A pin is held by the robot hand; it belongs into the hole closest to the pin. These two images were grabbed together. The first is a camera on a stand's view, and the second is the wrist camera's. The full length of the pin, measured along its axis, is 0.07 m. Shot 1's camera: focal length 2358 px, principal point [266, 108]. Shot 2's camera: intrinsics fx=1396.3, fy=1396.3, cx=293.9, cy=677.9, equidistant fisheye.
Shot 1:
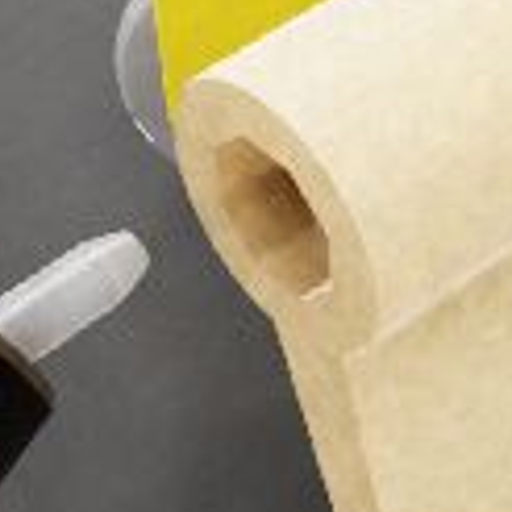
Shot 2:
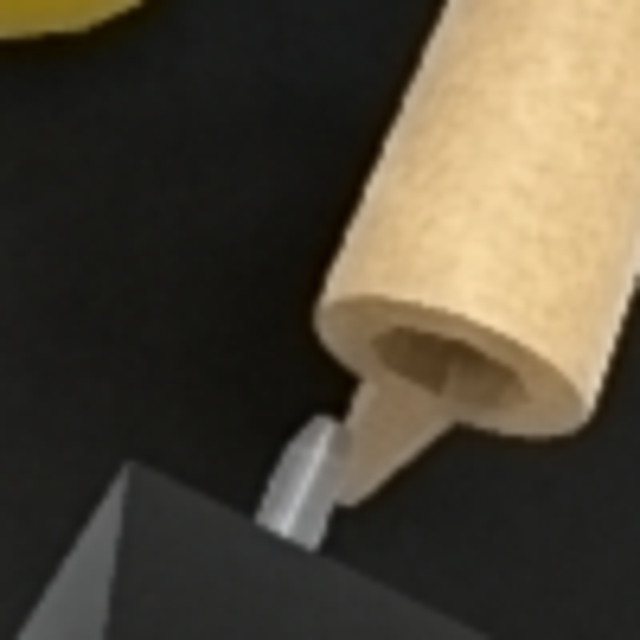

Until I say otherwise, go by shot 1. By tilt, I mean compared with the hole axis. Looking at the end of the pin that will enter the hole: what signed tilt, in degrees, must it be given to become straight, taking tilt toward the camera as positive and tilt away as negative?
-5°
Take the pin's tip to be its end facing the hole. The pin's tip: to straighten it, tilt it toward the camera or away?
Away, by 5°.
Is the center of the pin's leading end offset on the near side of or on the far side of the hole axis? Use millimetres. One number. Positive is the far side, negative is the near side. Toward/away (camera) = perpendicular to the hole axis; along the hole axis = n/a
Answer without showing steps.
7.1
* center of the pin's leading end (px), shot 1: [137, 248]
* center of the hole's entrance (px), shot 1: [271, 218]
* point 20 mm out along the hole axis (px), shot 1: [83, 336]
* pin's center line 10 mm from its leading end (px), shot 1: [44, 311]
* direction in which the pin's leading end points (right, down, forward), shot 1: [0.77, -0.52, 0.37]
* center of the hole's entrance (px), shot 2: [449, 370]
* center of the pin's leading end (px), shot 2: [335, 423]
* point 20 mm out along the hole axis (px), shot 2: [375, 563]
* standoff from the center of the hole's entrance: 9.0 mm
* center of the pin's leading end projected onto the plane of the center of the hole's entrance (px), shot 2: [369, 338]
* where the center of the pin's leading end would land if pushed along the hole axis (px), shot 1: [218, 197]
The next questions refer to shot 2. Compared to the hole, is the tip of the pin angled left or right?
Right.
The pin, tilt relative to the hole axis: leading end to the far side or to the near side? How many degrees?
4° to the near side
